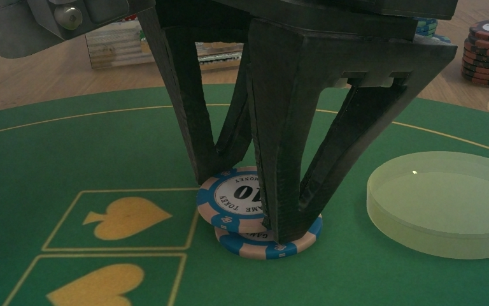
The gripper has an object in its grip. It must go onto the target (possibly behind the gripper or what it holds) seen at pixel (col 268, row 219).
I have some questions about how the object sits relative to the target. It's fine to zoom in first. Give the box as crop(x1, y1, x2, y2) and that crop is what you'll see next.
crop(110, 36, 380, 306)
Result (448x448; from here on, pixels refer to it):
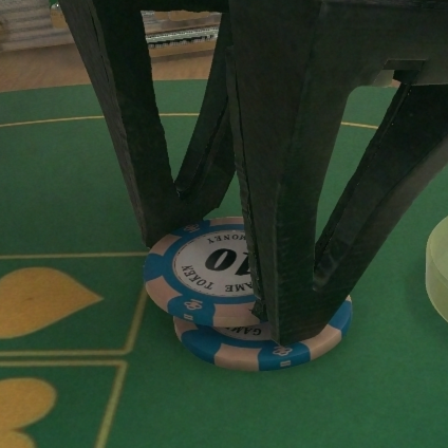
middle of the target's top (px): x=262, y=304
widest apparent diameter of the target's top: 179 px
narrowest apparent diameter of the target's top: 100 px
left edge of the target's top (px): x=172, y=310
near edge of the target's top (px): x=267, y=358
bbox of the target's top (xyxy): [173, 258, 351, 358]
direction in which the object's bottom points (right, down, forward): [0.04, 0.86, 0.50]
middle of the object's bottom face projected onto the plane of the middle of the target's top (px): x=233, y=293
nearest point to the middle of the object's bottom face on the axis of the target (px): x=260, y=284
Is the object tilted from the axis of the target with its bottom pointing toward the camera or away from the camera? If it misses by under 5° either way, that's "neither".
neither
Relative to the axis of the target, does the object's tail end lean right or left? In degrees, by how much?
right, 2°
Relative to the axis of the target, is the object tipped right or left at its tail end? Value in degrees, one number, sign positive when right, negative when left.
2
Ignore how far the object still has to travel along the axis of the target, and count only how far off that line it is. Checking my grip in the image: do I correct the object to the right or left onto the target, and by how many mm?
Right, 6.2 mm
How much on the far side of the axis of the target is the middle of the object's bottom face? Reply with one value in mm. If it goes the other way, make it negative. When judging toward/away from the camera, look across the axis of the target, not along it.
5.3
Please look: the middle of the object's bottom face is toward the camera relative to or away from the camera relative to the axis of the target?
away
